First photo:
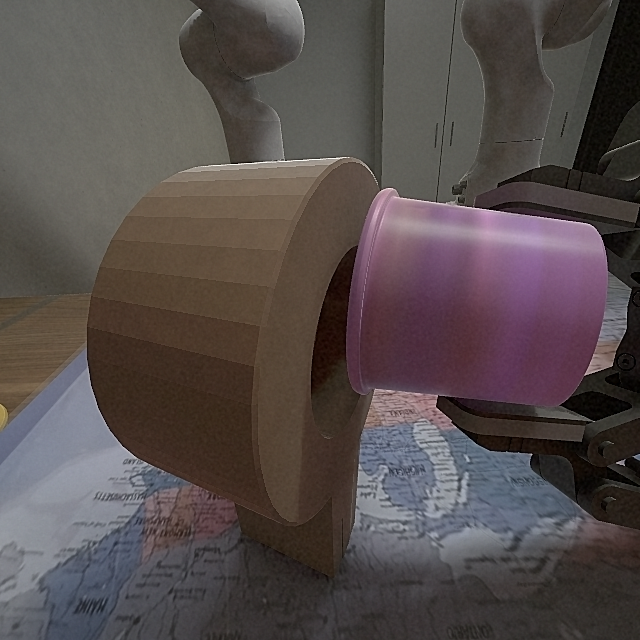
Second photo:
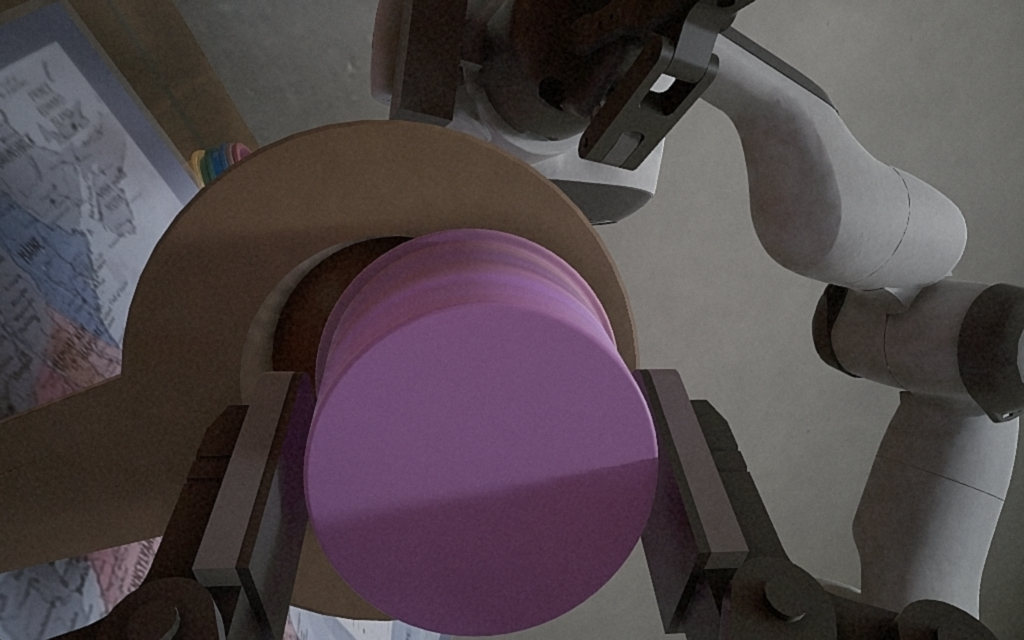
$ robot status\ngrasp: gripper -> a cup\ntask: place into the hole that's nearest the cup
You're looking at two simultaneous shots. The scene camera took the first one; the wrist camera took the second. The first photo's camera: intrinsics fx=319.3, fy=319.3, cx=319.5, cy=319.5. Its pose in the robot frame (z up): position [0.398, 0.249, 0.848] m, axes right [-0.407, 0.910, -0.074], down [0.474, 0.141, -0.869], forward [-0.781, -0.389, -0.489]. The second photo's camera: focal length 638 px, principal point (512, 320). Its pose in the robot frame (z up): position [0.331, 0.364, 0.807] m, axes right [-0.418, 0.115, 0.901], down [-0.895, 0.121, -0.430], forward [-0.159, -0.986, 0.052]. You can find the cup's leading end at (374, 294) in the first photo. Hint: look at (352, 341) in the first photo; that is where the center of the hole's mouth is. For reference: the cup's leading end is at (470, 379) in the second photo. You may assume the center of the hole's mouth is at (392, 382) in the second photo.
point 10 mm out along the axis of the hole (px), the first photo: (378, 346)
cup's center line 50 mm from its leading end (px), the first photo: (544, 315)
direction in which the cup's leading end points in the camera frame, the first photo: [-0.93, -0.15, 0.34]
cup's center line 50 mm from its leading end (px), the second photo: (484, 467)
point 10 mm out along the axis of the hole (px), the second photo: (389, 392)
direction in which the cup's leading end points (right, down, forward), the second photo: [-0.11, -0.18, 0.98]
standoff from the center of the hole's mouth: 0.007 m
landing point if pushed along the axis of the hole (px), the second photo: (469, 373)
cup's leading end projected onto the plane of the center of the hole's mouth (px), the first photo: (356, 292)
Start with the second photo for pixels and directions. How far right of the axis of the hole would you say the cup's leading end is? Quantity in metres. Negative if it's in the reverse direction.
0.018
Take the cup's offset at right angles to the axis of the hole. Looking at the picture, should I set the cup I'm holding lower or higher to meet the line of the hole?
lower
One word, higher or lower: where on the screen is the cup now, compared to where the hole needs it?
higher
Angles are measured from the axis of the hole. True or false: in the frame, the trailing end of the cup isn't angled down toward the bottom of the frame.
False
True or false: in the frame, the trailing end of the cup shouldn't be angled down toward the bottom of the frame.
True
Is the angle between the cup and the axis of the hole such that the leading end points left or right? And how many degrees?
right, 0.5 degrees
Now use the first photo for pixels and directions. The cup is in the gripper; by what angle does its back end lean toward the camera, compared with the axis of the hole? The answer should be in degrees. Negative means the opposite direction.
-3.2
